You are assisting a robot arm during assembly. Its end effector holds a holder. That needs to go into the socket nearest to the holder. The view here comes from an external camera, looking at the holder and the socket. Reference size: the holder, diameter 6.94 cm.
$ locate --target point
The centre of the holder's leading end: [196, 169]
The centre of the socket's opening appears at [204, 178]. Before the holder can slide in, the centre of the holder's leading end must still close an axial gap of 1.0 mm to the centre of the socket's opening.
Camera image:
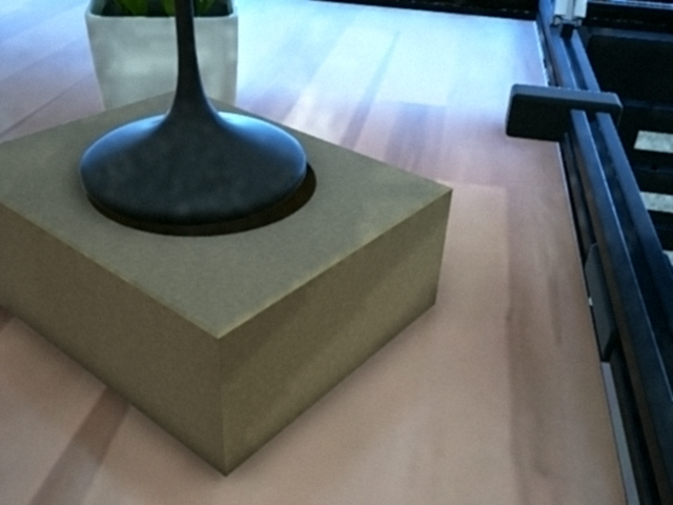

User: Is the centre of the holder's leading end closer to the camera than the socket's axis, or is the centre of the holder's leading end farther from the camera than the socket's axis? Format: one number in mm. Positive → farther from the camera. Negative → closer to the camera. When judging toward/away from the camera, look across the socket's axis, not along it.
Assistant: 4
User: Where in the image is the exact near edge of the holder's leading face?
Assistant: [199, 226]
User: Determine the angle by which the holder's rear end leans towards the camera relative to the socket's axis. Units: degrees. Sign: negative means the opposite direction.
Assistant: 1
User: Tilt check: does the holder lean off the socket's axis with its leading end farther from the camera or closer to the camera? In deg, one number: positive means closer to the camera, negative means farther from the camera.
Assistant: -1
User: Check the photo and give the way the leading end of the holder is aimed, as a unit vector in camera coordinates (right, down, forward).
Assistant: [-0.04, 0.83, 0.55]
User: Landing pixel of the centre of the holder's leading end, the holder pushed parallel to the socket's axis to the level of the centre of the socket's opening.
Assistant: [196, 172]
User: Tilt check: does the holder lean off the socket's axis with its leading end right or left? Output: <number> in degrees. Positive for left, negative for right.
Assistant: -1
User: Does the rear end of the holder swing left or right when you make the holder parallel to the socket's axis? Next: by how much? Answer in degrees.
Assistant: Right, 1 degree
